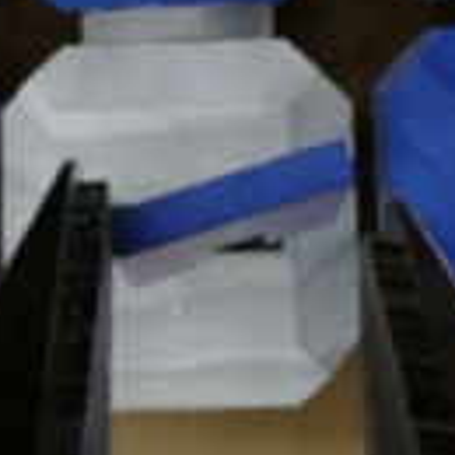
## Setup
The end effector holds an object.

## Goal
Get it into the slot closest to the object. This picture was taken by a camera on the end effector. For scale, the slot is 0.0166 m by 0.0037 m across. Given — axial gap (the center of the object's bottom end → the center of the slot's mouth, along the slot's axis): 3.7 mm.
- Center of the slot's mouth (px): (174, 228)

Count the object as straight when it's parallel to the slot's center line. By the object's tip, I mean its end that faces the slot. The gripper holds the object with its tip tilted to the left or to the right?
The tip is tilted to the left.

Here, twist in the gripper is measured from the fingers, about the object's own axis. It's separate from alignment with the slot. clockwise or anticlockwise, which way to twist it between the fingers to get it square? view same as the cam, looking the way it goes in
clockwise
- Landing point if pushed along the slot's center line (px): (228, 235)
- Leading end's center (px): (227, 241)

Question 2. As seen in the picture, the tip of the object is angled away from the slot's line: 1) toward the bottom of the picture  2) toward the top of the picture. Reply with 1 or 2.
1

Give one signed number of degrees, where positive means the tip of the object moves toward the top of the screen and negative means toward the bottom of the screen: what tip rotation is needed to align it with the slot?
13

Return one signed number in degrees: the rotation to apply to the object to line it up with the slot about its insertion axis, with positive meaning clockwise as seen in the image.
16

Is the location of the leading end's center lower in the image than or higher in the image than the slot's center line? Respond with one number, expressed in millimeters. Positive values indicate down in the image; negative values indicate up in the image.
0.5

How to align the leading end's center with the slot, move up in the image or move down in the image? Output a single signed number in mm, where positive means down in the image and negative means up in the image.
-0.5
